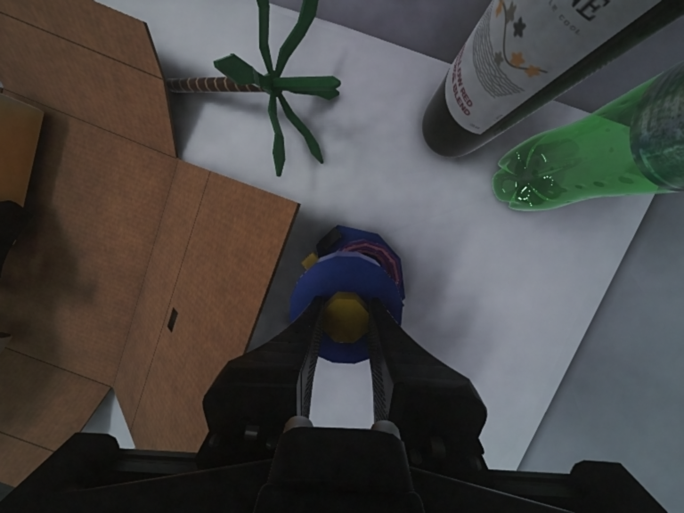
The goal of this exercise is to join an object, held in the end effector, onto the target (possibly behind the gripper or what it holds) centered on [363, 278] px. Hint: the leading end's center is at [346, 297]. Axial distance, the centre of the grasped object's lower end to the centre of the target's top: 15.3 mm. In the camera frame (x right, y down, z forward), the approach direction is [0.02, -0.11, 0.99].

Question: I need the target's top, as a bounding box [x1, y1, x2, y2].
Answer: [326, 240, 401, 314]
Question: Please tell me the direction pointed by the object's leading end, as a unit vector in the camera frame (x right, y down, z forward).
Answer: [0.03, -0.14, 0.99]
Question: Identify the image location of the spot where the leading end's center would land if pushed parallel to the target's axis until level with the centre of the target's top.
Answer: [346, 291]
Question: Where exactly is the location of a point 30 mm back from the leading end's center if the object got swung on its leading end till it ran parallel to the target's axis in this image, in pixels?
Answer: [346, 313]
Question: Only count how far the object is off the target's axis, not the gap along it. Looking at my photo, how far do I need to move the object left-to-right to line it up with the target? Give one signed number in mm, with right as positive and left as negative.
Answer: +14.5 mm
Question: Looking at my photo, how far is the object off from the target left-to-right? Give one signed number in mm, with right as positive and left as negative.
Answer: -14.5 mm
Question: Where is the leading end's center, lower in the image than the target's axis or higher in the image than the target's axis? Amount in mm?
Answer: Lower, 11.6 mm
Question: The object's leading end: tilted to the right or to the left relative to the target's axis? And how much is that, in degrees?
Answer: 0°
